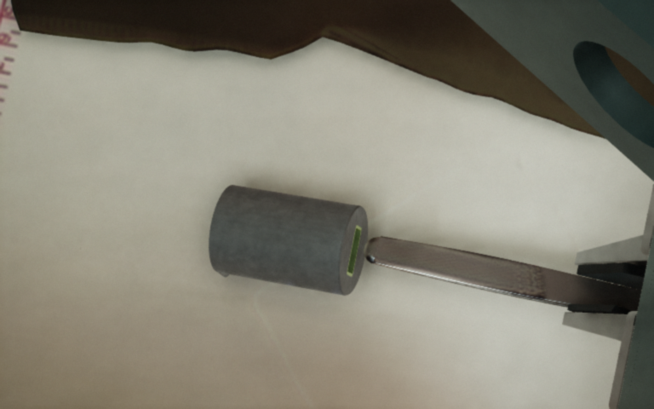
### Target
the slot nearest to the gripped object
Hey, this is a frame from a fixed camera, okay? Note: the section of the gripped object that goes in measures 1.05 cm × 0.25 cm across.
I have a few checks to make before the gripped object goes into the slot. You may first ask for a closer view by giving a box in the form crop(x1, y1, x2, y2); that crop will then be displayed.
crop(320, 150, 480, 310)
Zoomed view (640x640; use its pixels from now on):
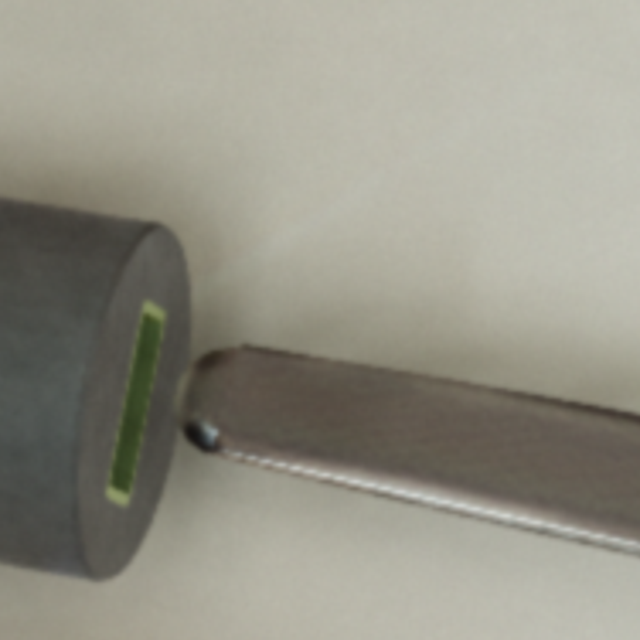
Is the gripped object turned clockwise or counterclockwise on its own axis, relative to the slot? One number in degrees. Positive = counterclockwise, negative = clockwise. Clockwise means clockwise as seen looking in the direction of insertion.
-8
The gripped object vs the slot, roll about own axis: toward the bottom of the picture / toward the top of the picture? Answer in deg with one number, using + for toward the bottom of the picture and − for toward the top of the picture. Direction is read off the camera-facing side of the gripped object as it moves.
-8
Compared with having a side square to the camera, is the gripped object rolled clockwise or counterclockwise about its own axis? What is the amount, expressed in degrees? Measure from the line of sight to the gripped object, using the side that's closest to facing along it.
Clockwise, 13°
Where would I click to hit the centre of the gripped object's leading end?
(175, 391)
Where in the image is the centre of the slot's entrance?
(136, 403)
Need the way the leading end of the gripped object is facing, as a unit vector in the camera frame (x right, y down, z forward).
[-0.94, -0.17, 0.30]
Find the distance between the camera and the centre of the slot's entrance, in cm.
48.0 cm
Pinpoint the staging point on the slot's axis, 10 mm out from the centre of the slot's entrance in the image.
(252, 423)
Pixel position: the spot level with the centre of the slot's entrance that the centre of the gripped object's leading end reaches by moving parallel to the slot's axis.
(146, 386)
